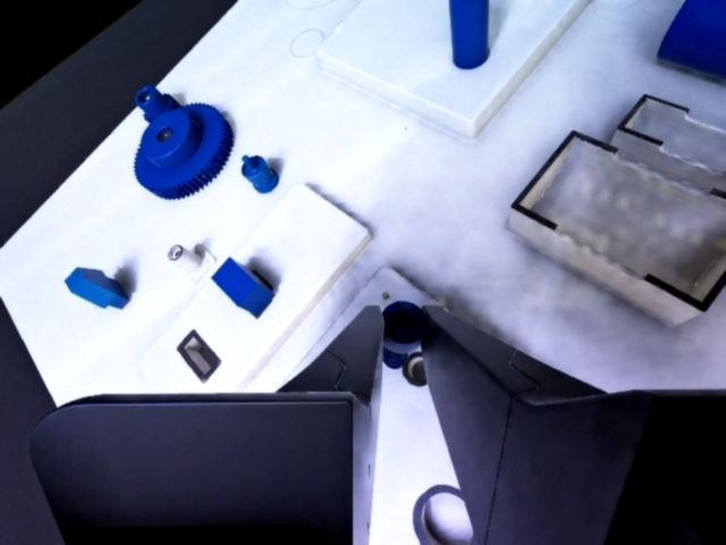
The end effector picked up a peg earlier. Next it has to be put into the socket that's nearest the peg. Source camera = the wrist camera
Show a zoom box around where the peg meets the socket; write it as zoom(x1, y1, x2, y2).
zoom(310, 300, 450, 440)
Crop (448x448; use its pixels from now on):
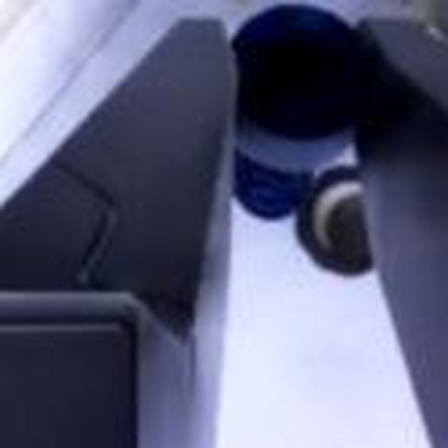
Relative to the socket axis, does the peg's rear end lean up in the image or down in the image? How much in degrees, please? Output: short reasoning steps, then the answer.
Leading end at (268, 183)
20 mm back along its center line: (286, 112)
If it were straight, that would be at (221, 152)
The difference has a component of 39.4 px up in the image
At about 11.12 px/mm, that's 39.4 / 11.12 = 3.5 mm
Its rear end leans asin(3.5 / 20) = 10° that way, so its leading end points down in the image
Answer: up, 10 degrees
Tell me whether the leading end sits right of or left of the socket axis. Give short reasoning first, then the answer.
Leading end at (268, 183), socket at (349, 219)
Gap along the axis ≈ 18.9 mm
Pushed straight in, it lands at (301, 205)
Its miss has a component of 47.1 px left
Scale that way ≈ 8.44 px/mm
Offset = 47.1 / 8.44 = 5.6 mm
Answer: left
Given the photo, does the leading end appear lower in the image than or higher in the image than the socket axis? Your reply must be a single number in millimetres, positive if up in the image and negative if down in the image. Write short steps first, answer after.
Leading end at (268, 183), socket at (349, 219)
Gap along the axis ≈ 18.9 mm
Pushed straight in, it lands at (301, 205)
Its miss has a component of 15.9 px up in the image
Scale that way ≈ 8.7 px/mm
Offset = 15.9 / 8.7 = 1.8 mm
Answer: 1.8
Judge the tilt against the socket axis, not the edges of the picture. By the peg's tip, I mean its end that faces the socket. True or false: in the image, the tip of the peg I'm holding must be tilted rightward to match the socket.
True
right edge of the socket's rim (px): (387, 218)
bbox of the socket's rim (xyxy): [312, 181, 387, 258]
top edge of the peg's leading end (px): (266, 145)
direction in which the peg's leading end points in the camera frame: [-0.01, 0.51, 0.86]
